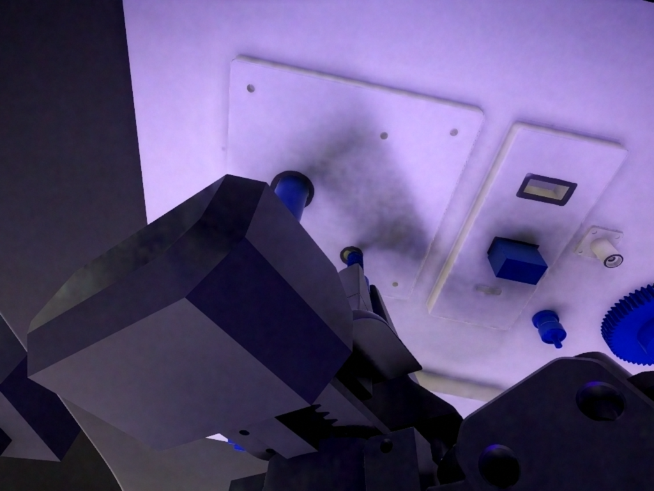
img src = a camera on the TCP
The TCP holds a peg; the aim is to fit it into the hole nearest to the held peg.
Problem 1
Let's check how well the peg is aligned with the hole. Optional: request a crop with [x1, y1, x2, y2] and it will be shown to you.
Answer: [300, 200, 400, 300]
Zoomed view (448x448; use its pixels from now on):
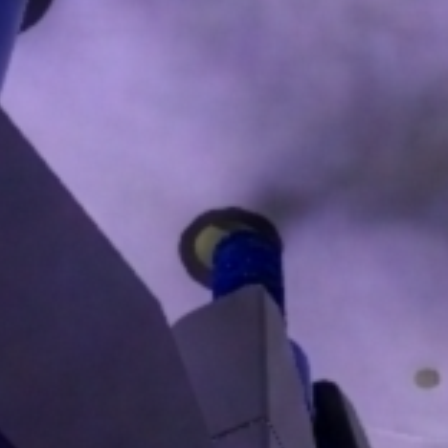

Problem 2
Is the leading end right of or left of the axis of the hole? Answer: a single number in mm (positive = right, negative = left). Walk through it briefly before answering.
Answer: Leading end at x=247, y=255, hole at x=230, y=250
Gap along the axis ≈ 5.4 mm
Pushed straight in, it lands at x=248, y=228
Its miss has a component of 16.9 px right
Scale that way ≈ 8.22 px/mm
Offset = 16.9 / 8.22 = 2.1 mm
Answer: 2.1

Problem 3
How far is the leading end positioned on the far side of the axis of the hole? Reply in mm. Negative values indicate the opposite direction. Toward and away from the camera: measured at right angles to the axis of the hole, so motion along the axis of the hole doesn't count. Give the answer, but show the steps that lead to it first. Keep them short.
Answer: Leading end at x=247, y=255, hole at x=230, y=250
Gap along the axis ≈ 5.4 mm
Pushed straight in, it lands at x=248, y=228
Its miss has a component of 22.8 px towards the camera
Scale that way ≈ 6.61 px/mm
Offset = 22.8 / 6.61 = 3.4 mm
Answer: -3.4
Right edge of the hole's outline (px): x=266, y=252
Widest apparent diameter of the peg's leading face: 70 px
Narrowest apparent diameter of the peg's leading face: 55 px
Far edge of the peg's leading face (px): x=245, y=282
